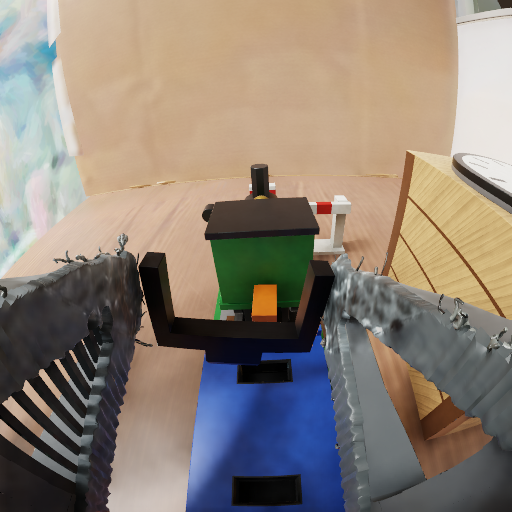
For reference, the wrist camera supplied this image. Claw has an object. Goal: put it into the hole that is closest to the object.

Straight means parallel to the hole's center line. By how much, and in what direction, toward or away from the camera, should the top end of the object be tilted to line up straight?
3° toward the camera
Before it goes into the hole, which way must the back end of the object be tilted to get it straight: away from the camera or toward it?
The back end must be tilted 3° toward the camera.
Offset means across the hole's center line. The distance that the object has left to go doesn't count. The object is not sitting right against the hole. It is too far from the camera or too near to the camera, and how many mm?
Too near to the camera, by 2 mm.
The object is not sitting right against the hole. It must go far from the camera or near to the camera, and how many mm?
Far from the camera, by 2 mm.
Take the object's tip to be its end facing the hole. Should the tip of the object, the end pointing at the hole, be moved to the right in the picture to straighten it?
Yes
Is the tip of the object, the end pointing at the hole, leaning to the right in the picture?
No
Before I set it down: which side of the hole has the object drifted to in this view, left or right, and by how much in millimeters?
Left, 11 millimeters
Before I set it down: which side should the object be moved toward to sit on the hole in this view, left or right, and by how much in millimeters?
Right, 11 millimeters
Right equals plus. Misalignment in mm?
-11 mm
